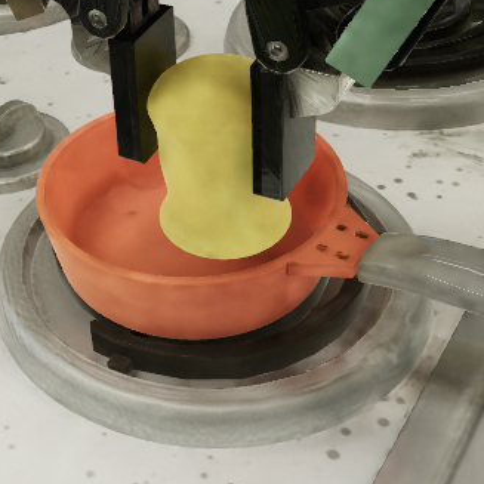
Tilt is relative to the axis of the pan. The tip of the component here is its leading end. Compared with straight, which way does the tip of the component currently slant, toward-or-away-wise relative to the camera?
Away from the camera
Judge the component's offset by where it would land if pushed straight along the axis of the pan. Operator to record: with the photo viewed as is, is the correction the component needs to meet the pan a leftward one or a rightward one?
Leftward
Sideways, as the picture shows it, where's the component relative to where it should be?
Too far right
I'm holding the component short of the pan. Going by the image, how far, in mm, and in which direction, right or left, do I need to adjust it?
10.3 mm, left
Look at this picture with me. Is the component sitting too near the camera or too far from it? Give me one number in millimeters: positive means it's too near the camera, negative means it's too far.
+24.2 mm
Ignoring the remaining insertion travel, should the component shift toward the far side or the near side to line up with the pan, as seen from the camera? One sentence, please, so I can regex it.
It should shift toward the far side.
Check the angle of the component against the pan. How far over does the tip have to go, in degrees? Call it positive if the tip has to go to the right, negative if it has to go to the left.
-2°
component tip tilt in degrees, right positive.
2
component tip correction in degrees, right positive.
-2
